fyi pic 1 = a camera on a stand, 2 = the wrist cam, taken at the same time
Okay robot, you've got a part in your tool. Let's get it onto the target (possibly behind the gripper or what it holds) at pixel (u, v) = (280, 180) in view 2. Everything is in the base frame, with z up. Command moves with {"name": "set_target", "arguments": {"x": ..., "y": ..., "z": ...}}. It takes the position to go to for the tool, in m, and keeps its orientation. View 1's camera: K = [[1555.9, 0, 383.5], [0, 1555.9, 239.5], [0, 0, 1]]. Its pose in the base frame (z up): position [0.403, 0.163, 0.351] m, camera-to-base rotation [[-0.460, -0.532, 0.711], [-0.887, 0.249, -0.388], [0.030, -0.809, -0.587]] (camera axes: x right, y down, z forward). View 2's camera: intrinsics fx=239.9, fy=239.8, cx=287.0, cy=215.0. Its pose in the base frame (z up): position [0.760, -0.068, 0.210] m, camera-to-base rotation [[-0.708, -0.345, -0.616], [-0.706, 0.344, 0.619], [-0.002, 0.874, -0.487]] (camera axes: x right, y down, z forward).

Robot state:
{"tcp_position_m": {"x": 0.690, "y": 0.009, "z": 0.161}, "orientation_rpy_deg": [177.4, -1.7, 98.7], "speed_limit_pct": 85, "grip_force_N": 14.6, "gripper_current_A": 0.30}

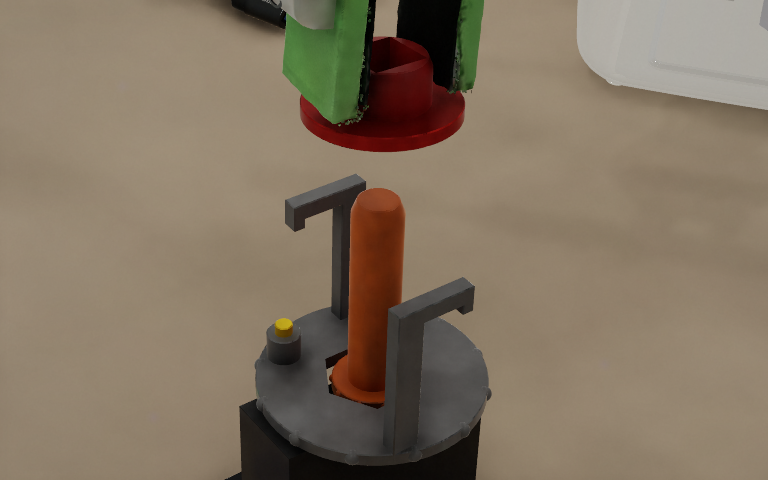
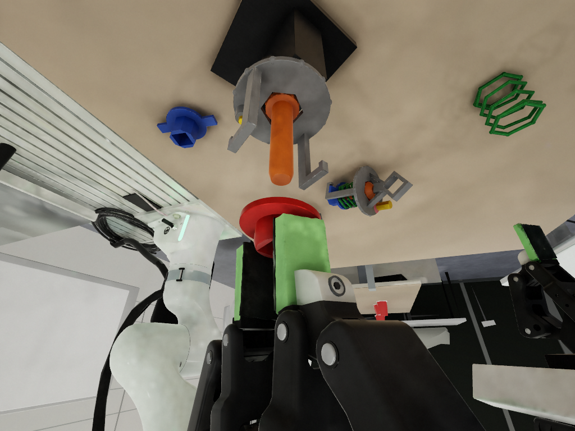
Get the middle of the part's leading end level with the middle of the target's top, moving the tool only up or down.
{"name": "set_target", "arguments": {"x": 0.690, "y": 0.009, "z": 0.136}}

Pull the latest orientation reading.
[177.4, -1.7, 98.7]

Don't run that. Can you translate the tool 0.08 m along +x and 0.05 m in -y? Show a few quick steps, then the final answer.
Now at {"x": 0.690, "y": 0.009, "z": 0.161}
Move by {"x": 0.080, "y": -0.050, "z": 0.000}
x: 0.690 + 0.080 = 0.770
y: 0.009 - 0.050 = -0.041
z: 0.161 + 0.000 = 0.161
So: {"name": "set_target", "arguments": {"x": 0.770, "y": -0.041, "z": 0.161}}
